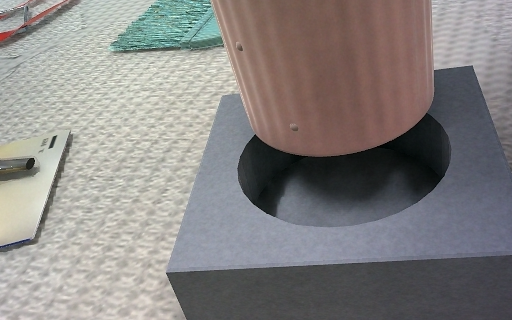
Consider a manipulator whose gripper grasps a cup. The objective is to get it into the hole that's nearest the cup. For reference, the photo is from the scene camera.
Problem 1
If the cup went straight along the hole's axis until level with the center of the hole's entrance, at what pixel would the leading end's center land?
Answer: (339, 105)
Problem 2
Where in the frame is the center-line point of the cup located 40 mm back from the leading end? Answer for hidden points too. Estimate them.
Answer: (322, 11)
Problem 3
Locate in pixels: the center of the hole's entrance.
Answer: (339, 152)
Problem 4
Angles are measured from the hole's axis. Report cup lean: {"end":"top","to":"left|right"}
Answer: {"end":"top","to":"left"}
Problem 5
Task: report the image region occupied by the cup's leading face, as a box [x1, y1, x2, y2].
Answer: [250, 58, 433, 158]
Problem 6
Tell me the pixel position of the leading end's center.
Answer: (339, 102)
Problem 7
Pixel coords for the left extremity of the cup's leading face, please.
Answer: (251, 119)
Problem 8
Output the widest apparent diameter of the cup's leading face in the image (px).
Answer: 185 px
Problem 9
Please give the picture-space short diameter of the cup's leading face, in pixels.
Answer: 96 px
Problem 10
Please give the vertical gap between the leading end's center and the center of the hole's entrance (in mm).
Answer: 1 mm
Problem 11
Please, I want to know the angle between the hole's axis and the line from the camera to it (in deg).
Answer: 53 degrees
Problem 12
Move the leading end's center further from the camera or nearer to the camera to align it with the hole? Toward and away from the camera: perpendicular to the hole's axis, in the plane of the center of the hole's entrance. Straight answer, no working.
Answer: Nearer
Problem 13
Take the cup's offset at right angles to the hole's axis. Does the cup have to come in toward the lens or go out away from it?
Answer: in
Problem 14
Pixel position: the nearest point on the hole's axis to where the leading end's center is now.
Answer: (339, 150)
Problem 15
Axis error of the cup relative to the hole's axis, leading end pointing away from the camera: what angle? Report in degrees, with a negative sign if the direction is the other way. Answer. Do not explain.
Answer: 0
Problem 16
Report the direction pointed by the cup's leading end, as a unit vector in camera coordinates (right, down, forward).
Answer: [0.23, 0.79, 0.57]
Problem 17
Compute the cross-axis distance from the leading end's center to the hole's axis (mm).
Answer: 32 mm
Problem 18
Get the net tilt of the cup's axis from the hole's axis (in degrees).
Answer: 2 degrees
